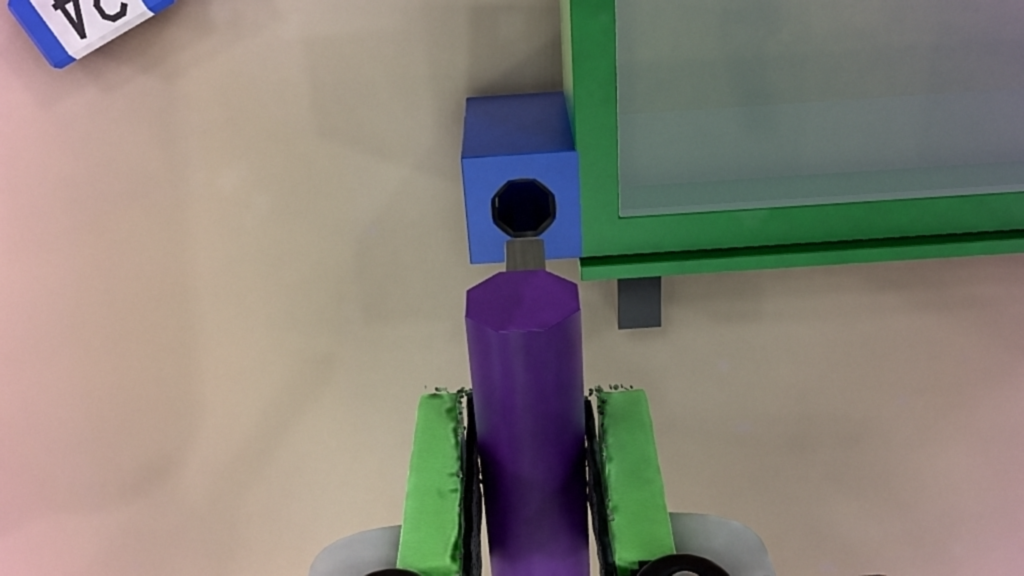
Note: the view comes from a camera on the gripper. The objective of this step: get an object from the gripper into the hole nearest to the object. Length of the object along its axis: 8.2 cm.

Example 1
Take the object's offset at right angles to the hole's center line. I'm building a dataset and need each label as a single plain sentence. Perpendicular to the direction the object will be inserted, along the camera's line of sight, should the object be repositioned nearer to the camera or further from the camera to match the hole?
It should be repositioned further from the camera.

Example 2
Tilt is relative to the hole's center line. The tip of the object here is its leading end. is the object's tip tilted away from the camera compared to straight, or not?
no
